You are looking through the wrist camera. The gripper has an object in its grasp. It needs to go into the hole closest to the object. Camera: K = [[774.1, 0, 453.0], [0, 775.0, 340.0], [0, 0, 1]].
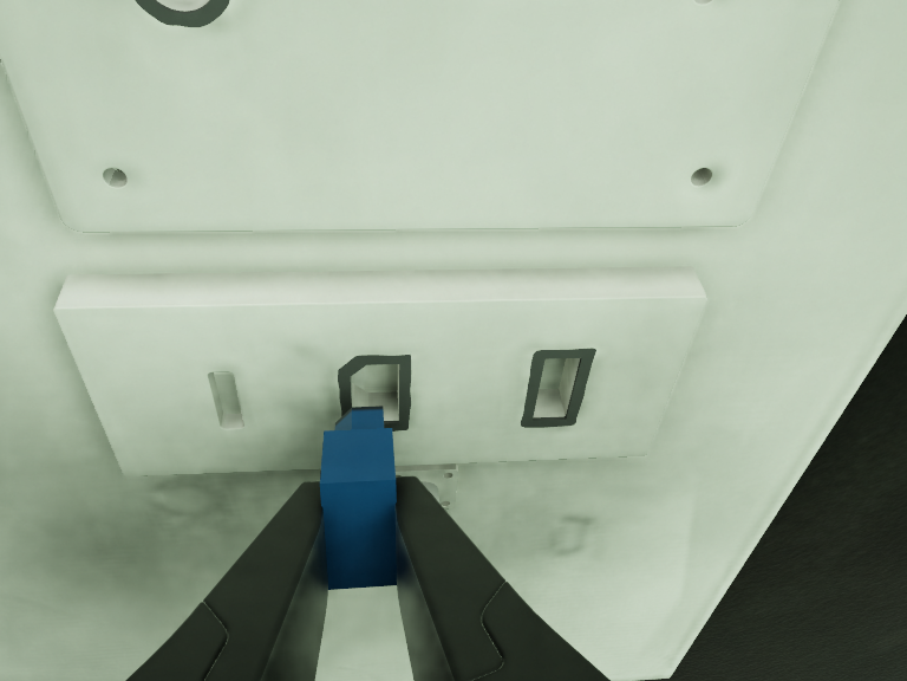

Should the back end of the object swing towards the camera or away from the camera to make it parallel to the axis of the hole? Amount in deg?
Away, 20 deg
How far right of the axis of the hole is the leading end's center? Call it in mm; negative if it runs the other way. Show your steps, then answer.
Leading end at [360, 447], hole at [375, 395]
Gap along the axis ≈ 12.9 mm
Pushed straight in, it lands at [360, 395]
Its miss has a component of 15.0 px left
Scale that way ≈ 5.06 px/mm
Offset = 15.0 / 5.06 = 3.0 mm
Answer: -3.0
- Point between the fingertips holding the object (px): [366, 492]
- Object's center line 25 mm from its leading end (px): [360, 535]
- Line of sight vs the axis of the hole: 49 deg
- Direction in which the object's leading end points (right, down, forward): [-0.11, -0.43, 0.90]
